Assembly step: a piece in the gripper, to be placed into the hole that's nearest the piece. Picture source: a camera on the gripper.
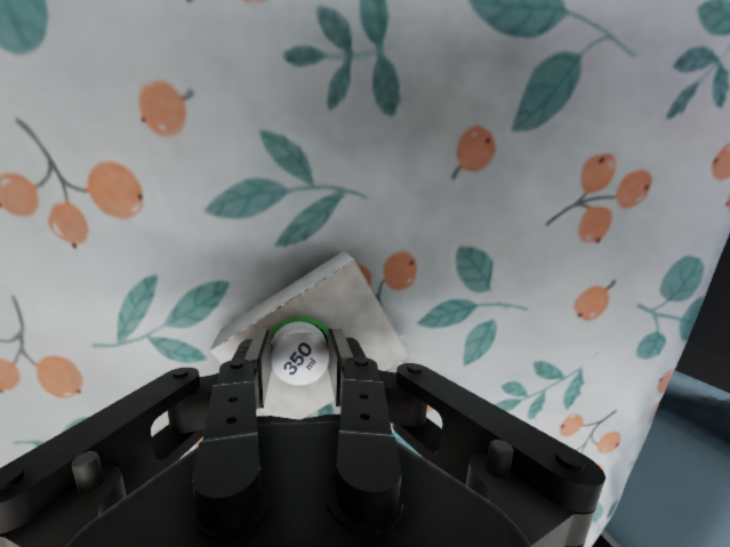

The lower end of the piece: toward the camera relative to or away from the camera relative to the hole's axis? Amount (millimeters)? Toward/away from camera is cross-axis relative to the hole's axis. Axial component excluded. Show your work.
Leading end at (298, 347), hole at (300, 349)
Gap along the axis ≈ 2.3 mm
Pushed straight in, it lands at (298, 345)
Its miss has a component of 4.1 px toward the camera
Scale that way ≈ 1.68 px/mm
Offset = 4.1 / 1.68 = 2.4 mm
So: toward, 2.4 mm
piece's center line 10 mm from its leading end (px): (299, 355)
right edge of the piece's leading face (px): (326, 344)
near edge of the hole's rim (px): (297, 321)
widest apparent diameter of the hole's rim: 60 px
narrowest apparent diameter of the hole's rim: 54 px
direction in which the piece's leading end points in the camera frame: [-0.09, -0.27, 0.96]
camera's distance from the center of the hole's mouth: 16.9 cm
